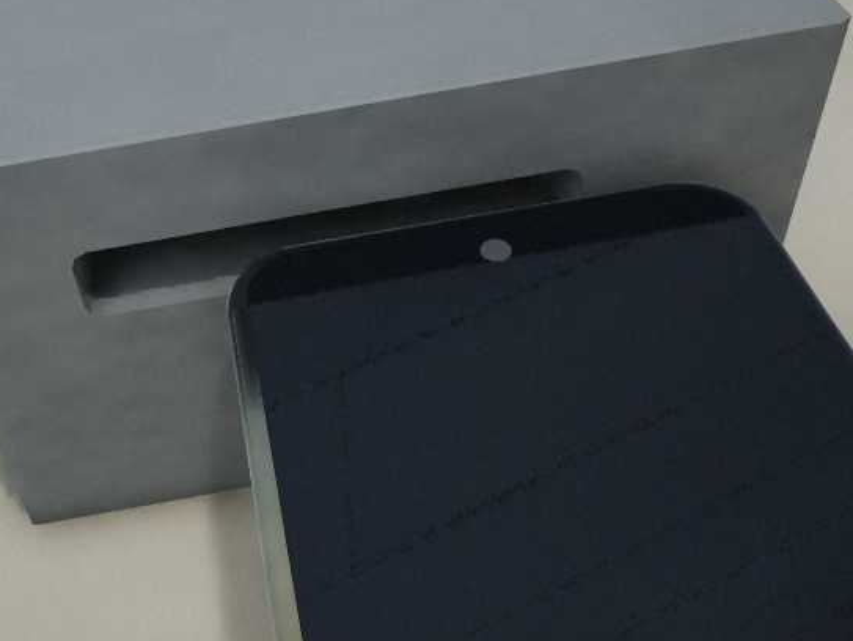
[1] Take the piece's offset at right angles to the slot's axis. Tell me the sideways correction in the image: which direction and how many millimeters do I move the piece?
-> Left, 20.9 mm
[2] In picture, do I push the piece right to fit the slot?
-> No
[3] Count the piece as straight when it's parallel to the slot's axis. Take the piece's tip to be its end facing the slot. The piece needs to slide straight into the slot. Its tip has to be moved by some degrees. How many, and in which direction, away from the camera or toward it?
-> 2 degrees, away from the camera.
